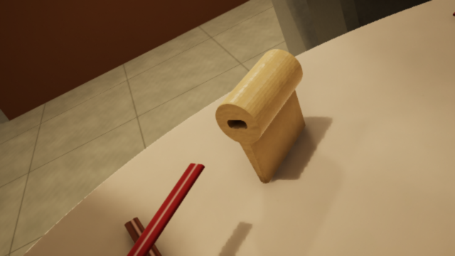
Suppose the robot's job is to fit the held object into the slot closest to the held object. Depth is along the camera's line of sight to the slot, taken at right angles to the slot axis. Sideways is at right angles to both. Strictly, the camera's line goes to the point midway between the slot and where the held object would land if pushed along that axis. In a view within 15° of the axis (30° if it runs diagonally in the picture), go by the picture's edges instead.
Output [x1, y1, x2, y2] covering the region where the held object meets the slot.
[100, 50, 280, 230]
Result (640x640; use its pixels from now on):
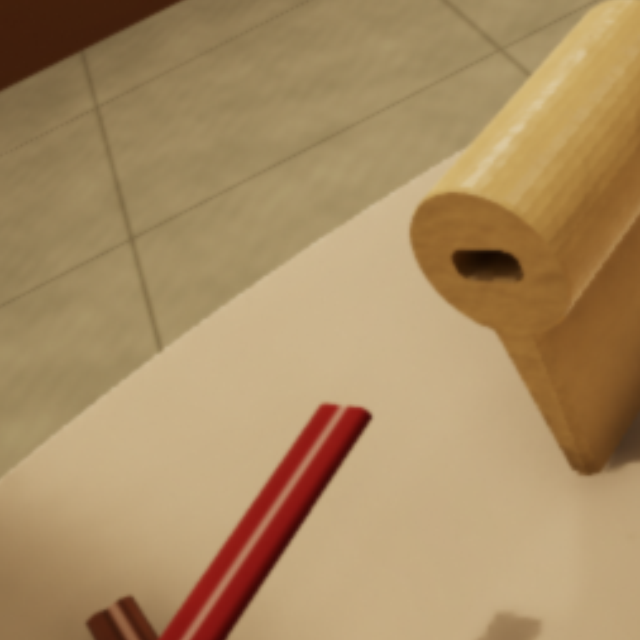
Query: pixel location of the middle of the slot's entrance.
(486,266)
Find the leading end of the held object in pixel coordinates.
(345,411)
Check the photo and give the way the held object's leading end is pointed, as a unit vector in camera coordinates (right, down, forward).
[0.47, -0.70, 0.54]
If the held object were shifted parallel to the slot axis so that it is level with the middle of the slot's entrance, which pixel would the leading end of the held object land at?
(477,250)
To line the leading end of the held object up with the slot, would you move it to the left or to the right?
Right
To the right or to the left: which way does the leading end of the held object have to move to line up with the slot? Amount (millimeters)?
2 mm right
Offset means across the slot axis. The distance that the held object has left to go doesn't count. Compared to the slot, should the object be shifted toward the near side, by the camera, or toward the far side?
Toward the far side, 1 mm.
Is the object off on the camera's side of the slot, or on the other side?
the camera's side
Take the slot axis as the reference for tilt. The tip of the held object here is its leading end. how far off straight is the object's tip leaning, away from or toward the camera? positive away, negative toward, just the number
-4°
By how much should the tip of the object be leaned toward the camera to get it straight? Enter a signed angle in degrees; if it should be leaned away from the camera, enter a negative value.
-4°
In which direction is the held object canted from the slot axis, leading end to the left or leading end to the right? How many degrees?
5° left
